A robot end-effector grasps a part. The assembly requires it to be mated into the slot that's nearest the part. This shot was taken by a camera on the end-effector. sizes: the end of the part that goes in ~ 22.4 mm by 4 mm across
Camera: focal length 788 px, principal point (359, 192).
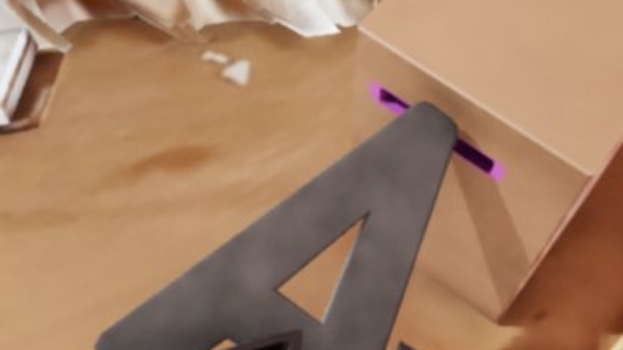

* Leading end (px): (439, 114)
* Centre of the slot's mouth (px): (434, 130)
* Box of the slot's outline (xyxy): [378, 86, 495, 174]
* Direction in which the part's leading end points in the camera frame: [0.57, -0.76, 0.31]
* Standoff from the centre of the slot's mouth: 2.2 mm
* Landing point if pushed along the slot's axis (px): (447, 105)

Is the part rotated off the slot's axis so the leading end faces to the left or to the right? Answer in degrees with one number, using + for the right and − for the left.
-3.9

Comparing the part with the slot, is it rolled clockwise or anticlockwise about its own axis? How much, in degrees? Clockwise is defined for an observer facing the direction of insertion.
Clockwise, 16.1 degrees

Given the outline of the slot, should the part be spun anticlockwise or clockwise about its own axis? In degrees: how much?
Anticlockwise, 16.1 degrees

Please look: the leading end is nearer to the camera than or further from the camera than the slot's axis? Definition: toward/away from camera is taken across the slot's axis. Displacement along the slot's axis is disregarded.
Nearer

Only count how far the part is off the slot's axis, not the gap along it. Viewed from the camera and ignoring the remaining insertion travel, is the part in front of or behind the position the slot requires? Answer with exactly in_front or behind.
in_front

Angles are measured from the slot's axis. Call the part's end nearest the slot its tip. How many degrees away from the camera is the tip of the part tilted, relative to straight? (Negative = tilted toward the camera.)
-3.5°

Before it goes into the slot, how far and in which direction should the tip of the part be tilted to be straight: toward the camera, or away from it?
3.5° away from the camera
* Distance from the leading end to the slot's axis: 9.1 mm
